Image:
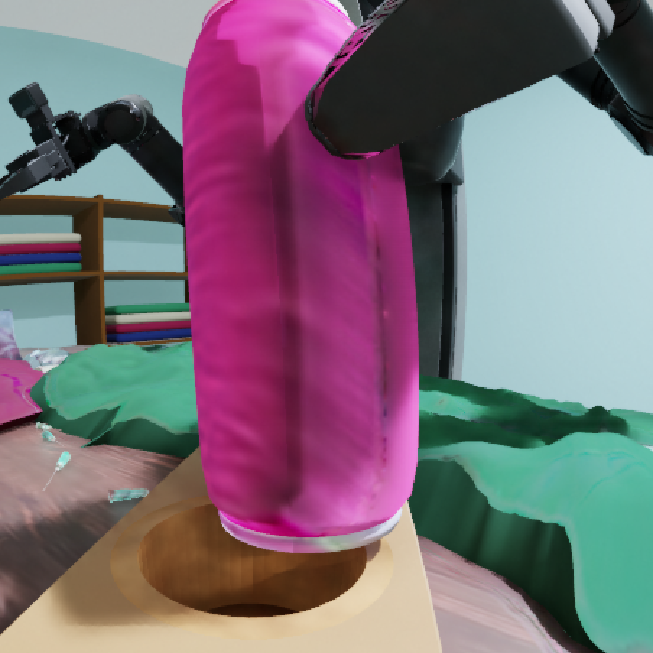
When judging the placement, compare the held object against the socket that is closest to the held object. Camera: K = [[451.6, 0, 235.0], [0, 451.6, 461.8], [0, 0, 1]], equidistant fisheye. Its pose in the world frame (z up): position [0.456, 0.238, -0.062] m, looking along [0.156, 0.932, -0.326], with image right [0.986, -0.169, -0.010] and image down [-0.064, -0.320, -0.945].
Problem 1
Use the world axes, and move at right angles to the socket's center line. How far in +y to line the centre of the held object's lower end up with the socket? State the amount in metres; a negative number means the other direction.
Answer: -0.0035

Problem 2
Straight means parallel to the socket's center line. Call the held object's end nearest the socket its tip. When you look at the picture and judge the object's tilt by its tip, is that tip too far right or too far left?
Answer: The tip is too far right.

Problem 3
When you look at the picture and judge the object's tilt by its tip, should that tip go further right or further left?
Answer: The tip should go further left.

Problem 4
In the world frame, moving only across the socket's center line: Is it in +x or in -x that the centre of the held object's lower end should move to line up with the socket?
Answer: -x

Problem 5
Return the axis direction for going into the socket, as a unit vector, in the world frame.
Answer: [0.00, 0.00, -1.00]

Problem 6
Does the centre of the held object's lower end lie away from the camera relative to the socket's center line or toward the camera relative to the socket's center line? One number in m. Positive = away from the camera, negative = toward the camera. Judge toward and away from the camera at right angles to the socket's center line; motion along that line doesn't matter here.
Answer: +0.0068

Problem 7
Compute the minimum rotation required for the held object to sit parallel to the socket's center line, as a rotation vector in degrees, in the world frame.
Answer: [4, 3, 0]

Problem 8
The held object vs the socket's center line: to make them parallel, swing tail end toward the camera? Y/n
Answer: Yes

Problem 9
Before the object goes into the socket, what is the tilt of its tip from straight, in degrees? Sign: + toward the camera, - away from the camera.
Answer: +3°

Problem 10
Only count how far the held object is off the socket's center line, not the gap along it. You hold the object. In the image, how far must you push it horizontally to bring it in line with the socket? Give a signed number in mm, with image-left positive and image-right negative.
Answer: +11.2 mm

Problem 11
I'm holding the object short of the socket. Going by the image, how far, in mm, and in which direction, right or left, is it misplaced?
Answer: 11.2 mm, right
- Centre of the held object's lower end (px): (310, 511)
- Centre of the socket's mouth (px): (252, 546)
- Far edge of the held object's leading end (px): (307, 482)
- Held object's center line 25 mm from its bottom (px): (307, 387)
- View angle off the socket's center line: 60 deg
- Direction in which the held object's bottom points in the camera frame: [0.07, 0.96, 0.27]
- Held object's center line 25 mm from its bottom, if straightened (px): (315, 388)
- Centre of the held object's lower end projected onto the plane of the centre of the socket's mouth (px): (309, 531)
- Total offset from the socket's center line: 0.0132 m
